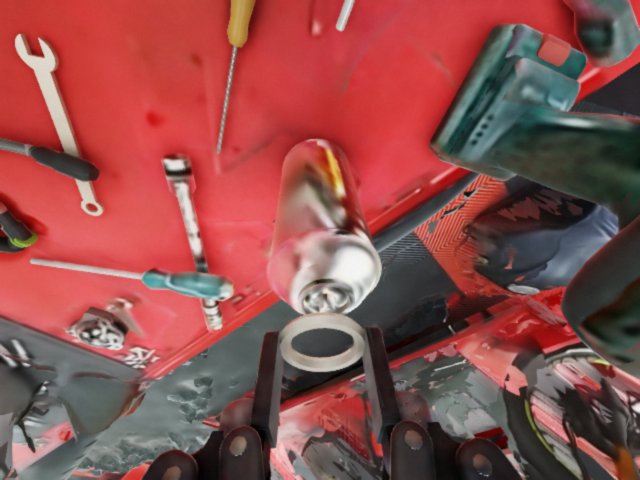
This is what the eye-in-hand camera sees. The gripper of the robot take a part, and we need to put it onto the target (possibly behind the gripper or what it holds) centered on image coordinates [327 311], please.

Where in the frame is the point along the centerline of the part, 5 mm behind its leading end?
[322, 348]

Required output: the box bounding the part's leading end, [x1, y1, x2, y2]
[279, 310, 365, 362]

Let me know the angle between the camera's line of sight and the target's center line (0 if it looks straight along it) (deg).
52.7

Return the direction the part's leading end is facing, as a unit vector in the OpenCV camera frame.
[-0.03, -0.60, 0.80]

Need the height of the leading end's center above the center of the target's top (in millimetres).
15

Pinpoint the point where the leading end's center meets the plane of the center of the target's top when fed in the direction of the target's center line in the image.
[320, 312]

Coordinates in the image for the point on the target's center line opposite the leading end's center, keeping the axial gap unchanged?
[329, 337]

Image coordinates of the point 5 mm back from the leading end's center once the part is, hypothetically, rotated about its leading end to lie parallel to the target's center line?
[322, 348]

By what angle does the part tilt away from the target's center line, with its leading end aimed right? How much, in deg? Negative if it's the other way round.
1.1

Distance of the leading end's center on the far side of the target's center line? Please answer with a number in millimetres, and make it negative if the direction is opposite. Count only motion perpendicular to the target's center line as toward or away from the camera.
1

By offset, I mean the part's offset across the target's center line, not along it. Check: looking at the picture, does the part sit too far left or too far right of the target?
Too far left

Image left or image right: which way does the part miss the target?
Image left
